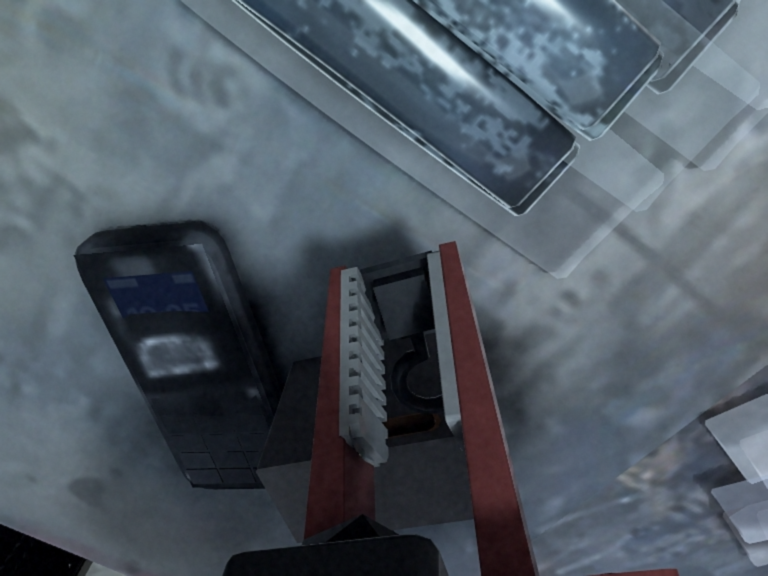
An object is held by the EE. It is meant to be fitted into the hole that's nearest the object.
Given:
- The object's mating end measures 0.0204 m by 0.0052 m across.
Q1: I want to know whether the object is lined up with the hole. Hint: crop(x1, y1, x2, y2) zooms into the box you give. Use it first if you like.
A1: crop(280, 220, 580, 520)
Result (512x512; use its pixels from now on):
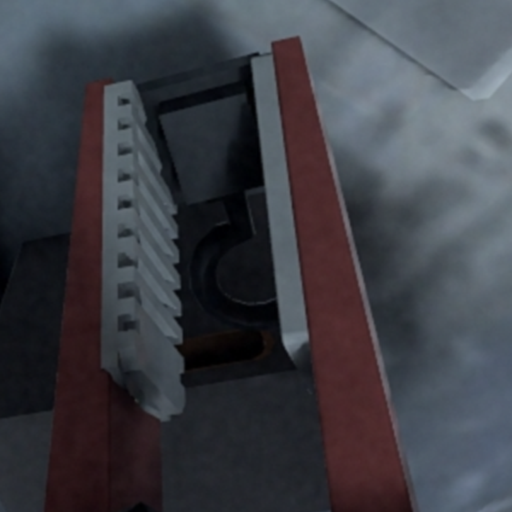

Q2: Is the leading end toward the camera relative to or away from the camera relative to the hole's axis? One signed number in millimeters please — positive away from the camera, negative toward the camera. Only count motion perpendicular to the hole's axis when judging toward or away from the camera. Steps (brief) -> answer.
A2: Leading end at (270,327), hole at (200,352)
Gap along the axis ≈ 6.8 mm
Pushed straight in, it lands at (281,359)
Its miss has a component of 34.1 px toward the camera
Scale that way ≈ 4.31 px/mm
Offset = 34.1 / 4.31 = 7.9 mm
=> -7.9

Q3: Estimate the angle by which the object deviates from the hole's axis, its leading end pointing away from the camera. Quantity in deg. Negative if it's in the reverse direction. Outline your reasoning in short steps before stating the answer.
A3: If it were straight, the object would be seen about 48° from end-on
It's seen about 55° from end-on
Its back end leans 55 - 48 = 7° away from the camera, so its leading end points toward the camera
=> -7

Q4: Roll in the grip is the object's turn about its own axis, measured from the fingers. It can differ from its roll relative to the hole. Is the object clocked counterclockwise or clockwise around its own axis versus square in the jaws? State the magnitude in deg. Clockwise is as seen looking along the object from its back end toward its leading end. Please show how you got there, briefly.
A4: Across its leading end, its midline runs from (239,335) to (302,320)
Square in the fingers, that would run from (239,332) to (302,322)
So it's rolled about 7° counterclockwise
=> counterclockwise, 7°

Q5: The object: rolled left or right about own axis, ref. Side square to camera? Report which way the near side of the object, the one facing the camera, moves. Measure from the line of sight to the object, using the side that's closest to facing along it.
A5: left

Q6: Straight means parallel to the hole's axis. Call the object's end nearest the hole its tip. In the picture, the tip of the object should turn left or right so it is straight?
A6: right

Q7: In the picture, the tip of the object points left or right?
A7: left

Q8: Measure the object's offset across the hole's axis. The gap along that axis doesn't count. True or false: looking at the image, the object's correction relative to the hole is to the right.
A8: False

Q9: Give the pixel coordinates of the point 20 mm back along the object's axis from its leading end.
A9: (238,218)

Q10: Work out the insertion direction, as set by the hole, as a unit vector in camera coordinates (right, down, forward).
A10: [0.29, 0.84, 0.46]

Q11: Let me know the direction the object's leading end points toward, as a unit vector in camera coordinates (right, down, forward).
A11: [0.27, 0.89, 0.36]

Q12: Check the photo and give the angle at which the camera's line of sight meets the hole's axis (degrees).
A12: 48°

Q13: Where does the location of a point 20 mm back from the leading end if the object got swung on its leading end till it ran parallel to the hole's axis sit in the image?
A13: (237,227)
